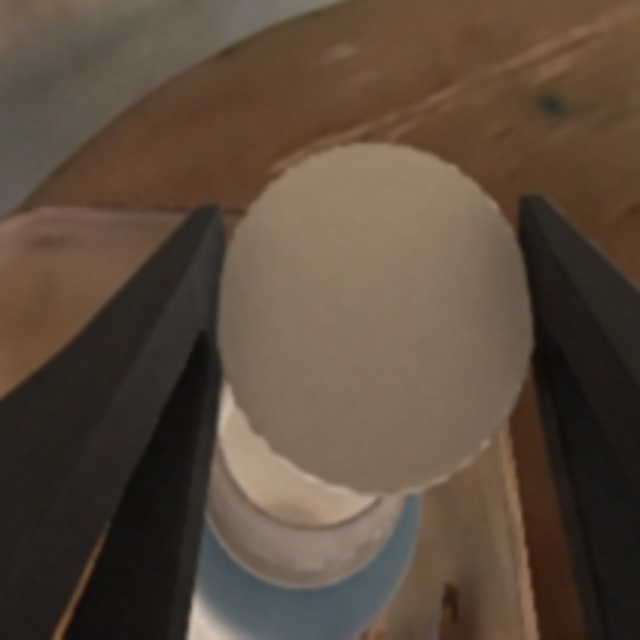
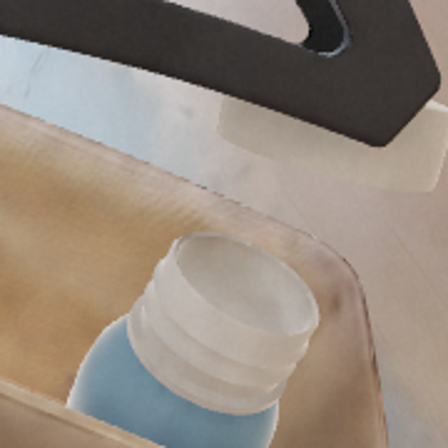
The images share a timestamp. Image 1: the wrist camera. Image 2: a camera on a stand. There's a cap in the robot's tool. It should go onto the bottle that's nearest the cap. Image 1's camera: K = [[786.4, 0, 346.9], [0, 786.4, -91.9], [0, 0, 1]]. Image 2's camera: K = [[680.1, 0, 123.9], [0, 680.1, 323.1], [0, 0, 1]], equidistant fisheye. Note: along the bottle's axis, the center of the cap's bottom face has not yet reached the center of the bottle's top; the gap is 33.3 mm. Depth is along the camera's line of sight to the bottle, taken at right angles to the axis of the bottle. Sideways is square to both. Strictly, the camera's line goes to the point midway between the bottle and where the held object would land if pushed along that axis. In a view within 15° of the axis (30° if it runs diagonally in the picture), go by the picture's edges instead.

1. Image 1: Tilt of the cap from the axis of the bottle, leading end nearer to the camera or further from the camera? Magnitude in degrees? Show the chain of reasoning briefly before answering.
Leading end at [375, 317]
10 mm back along its center line: [373, 301]
If it were straight, that would be at [384, 283]
The difference has a component of 19.4 px nearer to the camera
At about 7.41 px/mm, that's 19.4 / 7.41 = 2.6 mm
Its tail end leans asin(2.6 / 10) = 15° that way, so its leading end points further from the camera
=> 15° further
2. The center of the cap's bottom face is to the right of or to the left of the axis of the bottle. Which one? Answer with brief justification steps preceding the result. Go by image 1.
Leading end at [375, 317], bottle at [314, 408]
Gap along the axis ≈ 33.3 mm
Pushed straight on, it lands at [349, 409]
Its miss has a component of 34.0 px to the right
Scale that way ≈ 6.06 px/mm
Offset = 34.0 / 6.06 = 5.6 mm
=> Right
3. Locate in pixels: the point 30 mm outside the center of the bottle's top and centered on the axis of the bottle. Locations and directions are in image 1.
[331, 326]
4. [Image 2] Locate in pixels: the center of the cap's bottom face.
[325, 153]
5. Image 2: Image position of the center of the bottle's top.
[248, 279]
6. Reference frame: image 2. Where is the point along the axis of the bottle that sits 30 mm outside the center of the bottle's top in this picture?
[316, 157]
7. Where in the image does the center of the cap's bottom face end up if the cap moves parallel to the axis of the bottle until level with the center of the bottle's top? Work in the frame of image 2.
[246, 293]
